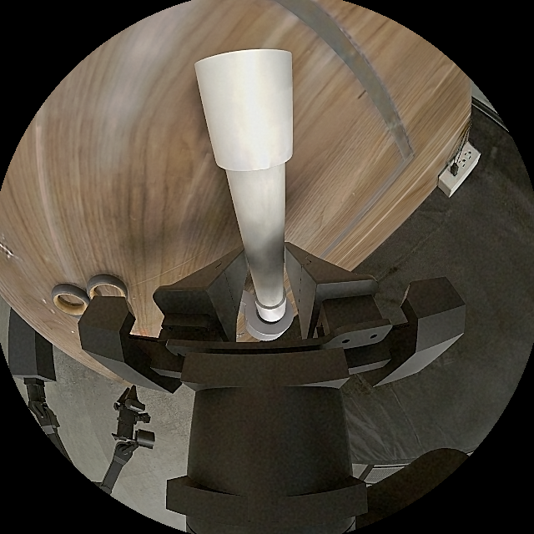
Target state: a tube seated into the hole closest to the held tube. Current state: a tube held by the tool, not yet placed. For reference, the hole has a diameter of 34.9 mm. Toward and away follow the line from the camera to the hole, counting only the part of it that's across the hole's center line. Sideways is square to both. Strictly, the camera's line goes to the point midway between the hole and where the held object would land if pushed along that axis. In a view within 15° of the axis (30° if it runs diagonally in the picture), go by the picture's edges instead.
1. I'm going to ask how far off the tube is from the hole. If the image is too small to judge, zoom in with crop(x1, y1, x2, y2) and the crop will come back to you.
crop(240, 250, 340, 350)
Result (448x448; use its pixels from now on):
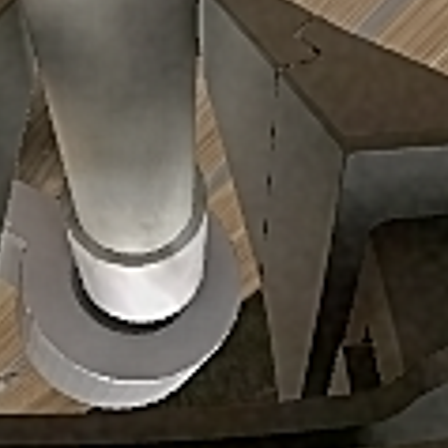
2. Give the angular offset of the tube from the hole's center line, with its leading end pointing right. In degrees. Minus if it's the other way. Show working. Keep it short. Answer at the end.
Leading end at (141,263)
50 mm back along its center line: (132,186)
If it were straight, that would be at (178,188)
The difference has a component of 41.6 px left
At about 4.5 px/mm, that's 41.6 / 4.5 = 9.2 mm
Its tail end leans asin(9.2 / 50) = 11° that way, so its leading end points right
Final answer: 11
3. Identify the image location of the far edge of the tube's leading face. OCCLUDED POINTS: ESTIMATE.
(165,211)
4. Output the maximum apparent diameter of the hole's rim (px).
126 px
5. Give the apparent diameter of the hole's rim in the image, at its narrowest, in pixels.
116 px
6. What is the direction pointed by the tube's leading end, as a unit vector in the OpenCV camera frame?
[0.06, 0.54, 0.84]
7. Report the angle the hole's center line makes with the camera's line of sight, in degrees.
21°
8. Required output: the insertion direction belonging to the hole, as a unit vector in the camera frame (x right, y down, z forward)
[-0.14, 0.53, 0.84]
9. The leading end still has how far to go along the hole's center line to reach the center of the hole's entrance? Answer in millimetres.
Can't tell exactly from this far: roughly 0 to 9 mm. A closer look would help.
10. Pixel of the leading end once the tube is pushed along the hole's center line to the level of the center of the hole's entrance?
(139,267)
